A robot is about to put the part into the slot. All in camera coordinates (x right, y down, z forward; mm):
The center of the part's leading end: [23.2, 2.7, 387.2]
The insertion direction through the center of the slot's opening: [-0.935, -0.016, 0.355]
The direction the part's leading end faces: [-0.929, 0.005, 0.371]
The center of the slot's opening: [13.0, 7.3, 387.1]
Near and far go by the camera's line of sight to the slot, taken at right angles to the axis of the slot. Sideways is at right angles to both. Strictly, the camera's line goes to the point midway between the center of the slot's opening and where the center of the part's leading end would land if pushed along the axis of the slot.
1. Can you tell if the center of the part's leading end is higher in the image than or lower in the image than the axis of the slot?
Higher

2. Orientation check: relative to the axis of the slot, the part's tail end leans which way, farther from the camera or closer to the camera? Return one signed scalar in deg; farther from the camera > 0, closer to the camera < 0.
-1

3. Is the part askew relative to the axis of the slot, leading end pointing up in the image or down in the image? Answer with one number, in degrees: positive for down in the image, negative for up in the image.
1

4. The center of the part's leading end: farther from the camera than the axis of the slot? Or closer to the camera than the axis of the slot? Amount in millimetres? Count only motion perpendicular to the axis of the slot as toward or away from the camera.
Farther, 4 mm
